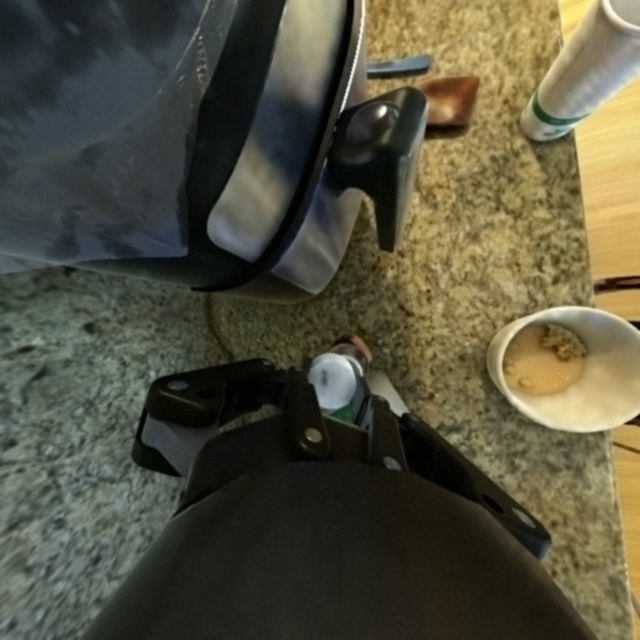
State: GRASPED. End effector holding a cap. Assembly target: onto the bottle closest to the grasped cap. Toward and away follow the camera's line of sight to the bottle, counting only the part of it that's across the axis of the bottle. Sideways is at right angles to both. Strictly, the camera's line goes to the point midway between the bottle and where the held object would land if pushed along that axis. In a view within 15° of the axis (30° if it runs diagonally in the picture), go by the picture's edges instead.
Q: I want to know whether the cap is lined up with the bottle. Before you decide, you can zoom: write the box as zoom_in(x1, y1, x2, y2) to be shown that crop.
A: zoom_in(280, 320, 380, 420)
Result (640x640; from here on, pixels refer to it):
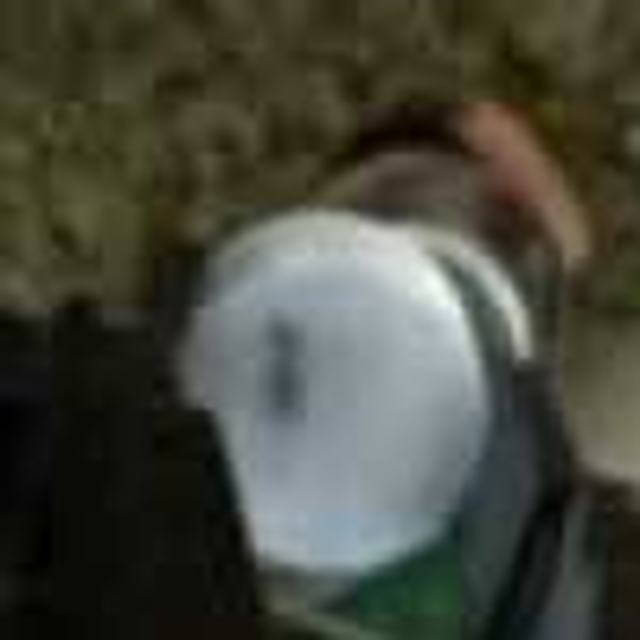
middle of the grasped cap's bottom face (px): (319, 360)
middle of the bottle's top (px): (396, 370)
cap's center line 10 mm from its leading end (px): (322, 388)
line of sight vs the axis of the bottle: 19°
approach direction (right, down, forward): [0.24, -0.01, 0.97]
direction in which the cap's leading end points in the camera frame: [0.02, -0.06, 1.00]
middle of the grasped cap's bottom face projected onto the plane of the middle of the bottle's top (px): (332, 340)
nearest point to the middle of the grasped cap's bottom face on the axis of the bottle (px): (386, 392)
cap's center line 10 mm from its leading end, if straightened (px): (304, 383)
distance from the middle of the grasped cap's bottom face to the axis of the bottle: 10 mm
